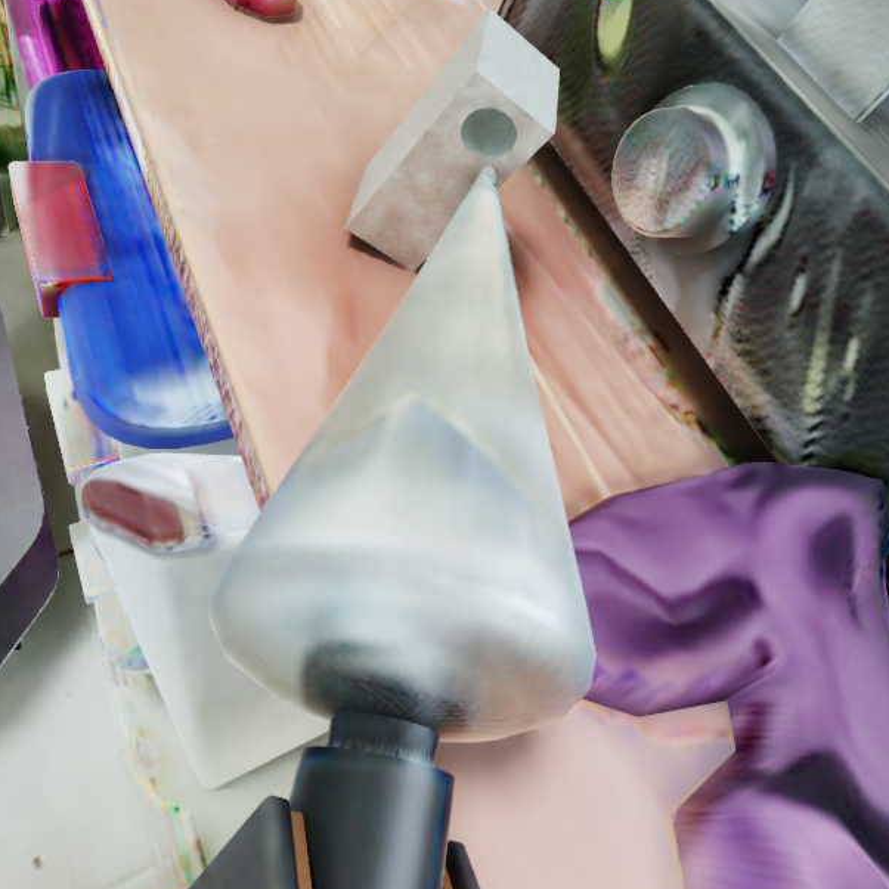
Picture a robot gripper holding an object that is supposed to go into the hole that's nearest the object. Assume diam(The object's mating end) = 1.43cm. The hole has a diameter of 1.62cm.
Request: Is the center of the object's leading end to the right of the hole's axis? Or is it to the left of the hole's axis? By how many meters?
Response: Right, 0.0018 m
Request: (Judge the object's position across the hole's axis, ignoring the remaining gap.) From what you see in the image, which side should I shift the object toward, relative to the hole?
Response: The left
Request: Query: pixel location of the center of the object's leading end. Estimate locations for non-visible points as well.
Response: [489, 168]
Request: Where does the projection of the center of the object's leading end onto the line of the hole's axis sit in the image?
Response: [488, 135]
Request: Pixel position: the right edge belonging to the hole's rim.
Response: [516, 139]
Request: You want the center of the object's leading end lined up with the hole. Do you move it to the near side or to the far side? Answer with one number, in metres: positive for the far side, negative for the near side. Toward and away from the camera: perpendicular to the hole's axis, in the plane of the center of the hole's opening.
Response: -0.0110
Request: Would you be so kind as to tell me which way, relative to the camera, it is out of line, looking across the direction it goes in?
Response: Away from the camera
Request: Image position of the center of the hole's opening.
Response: [488, 134]
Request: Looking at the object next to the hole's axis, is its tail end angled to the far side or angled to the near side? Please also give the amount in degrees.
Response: Far side, 0.3°
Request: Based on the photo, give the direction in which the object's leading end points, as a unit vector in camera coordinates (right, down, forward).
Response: [0.15, -0.78, 0.60]
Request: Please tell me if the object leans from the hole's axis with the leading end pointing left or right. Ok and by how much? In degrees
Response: Right, 0.5°
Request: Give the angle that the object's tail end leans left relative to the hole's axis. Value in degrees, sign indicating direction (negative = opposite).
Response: +0.5
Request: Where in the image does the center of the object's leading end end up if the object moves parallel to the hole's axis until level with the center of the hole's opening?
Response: [489, 167]
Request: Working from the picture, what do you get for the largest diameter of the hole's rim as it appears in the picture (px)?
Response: 56 px
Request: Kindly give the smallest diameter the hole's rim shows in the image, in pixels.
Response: 51 px
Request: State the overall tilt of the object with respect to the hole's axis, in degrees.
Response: 0.6°
